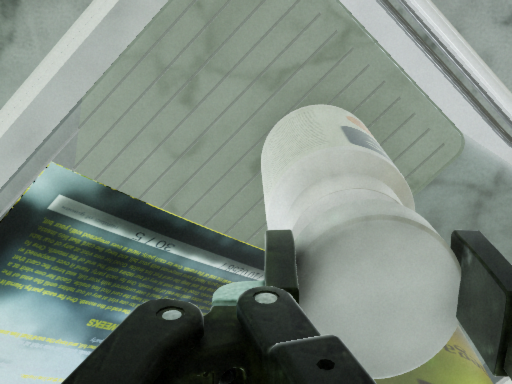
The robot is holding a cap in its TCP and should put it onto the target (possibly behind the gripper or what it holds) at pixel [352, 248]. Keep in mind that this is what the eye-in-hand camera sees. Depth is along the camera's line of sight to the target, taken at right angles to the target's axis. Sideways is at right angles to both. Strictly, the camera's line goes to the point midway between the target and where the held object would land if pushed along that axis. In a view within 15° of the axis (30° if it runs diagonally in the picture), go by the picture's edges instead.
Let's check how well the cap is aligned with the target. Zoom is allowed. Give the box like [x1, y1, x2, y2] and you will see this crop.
[232, 104, 512, 384]
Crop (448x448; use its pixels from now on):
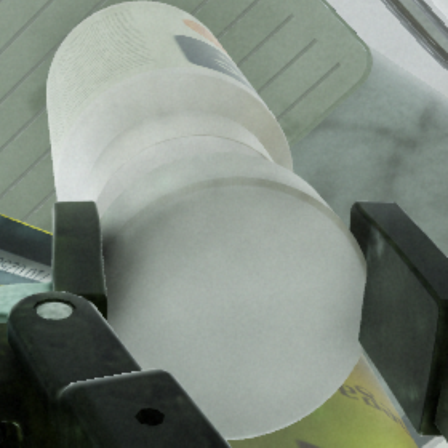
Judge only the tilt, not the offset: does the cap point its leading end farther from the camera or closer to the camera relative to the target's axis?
farther
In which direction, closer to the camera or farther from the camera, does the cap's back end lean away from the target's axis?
closer
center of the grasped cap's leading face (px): (213, 278)
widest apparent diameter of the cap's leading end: 265 px
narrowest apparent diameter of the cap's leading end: 241 px
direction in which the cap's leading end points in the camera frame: [0.00, -0.26, 0.97]
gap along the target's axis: 19 mm
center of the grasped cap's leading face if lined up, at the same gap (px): (211, 278)
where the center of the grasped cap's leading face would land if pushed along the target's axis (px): (194, 231)
